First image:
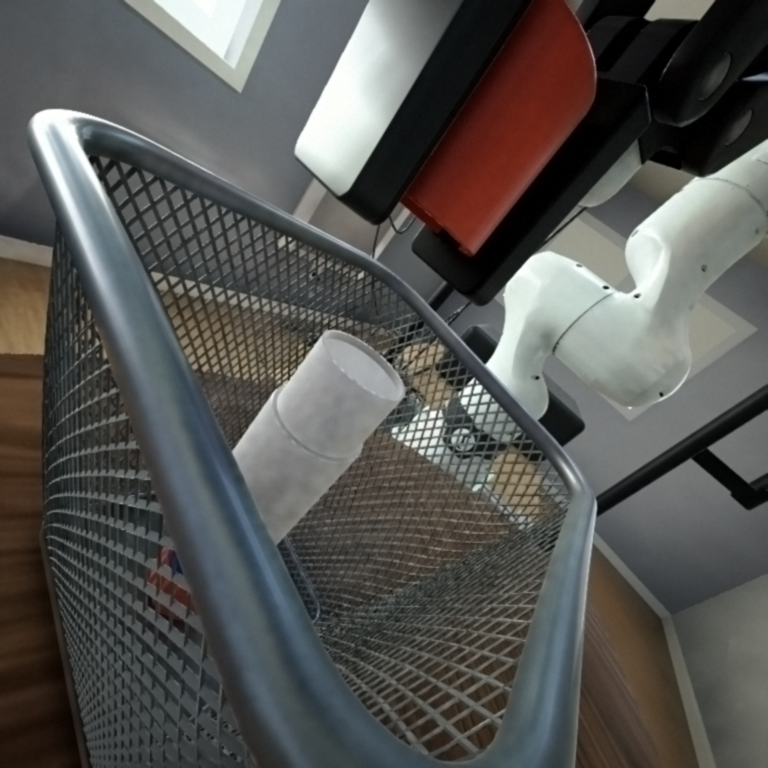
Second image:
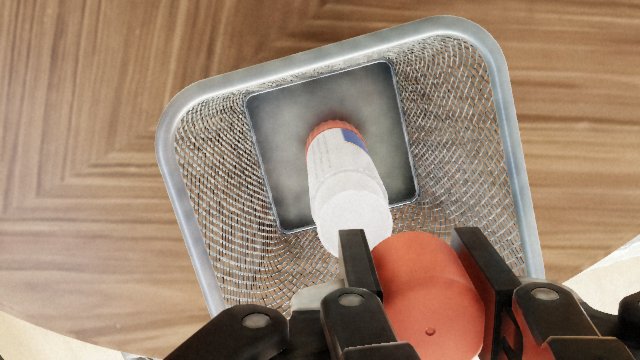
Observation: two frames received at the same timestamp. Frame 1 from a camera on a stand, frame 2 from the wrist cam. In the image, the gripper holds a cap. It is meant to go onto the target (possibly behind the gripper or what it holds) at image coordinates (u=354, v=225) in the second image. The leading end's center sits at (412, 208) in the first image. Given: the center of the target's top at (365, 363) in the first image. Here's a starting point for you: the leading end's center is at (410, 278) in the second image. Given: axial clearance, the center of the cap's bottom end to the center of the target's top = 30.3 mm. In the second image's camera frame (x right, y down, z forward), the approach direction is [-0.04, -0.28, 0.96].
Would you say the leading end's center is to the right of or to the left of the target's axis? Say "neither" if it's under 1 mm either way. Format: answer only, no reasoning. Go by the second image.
Right

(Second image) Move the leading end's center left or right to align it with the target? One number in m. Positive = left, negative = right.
0.0100

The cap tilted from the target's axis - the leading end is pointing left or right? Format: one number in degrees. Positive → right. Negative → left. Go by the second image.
1

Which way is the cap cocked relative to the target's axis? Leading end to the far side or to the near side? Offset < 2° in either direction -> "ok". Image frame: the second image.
ok

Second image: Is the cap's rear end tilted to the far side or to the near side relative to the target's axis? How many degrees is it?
Far side, 1°

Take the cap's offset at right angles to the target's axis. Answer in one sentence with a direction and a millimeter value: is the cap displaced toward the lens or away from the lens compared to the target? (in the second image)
It is displaced 6.9 mm away from the lens.

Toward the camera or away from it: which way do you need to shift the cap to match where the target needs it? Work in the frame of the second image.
Toward
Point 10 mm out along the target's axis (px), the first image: (393, 329)
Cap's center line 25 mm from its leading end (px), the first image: (519, 54)
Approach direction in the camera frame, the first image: [-0.60, 0.70, 0.37]
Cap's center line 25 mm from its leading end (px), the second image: (429, 329)
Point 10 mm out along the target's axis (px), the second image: (358, 238)
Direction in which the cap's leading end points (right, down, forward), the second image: [-0.04, -0.31, 0.95]
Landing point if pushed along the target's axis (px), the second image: (392, 235)
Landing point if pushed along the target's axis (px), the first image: (319, 339)

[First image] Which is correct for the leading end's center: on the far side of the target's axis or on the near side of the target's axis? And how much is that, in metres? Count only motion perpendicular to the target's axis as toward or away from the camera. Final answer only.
Near side, 0.0052 m

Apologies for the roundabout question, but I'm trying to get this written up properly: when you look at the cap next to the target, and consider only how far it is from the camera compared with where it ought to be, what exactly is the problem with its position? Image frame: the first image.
It's too close to the camera

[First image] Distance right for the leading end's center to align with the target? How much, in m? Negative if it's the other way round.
0.0110

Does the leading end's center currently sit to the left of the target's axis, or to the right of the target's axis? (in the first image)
Left

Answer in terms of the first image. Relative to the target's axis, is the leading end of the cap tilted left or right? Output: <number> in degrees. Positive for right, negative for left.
1
